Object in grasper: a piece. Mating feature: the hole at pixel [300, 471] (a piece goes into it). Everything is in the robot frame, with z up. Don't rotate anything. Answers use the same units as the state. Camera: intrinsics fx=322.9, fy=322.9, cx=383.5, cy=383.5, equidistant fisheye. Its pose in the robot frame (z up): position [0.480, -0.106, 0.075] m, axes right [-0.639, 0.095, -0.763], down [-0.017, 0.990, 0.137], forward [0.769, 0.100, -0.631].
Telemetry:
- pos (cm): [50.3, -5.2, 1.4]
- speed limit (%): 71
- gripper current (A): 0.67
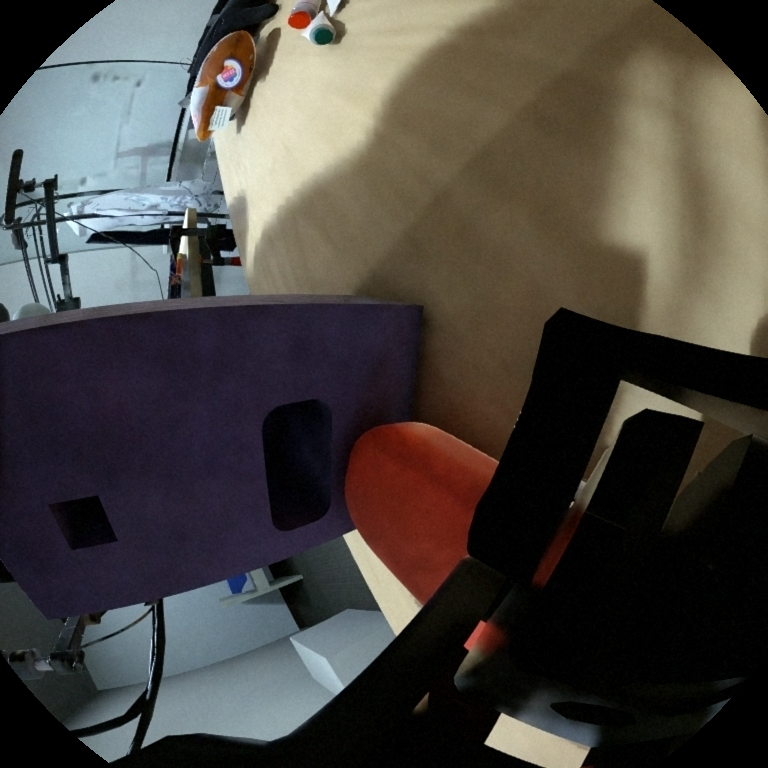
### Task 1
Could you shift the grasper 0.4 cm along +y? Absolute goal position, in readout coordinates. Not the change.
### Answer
[50.3, -4.8, 1.4]
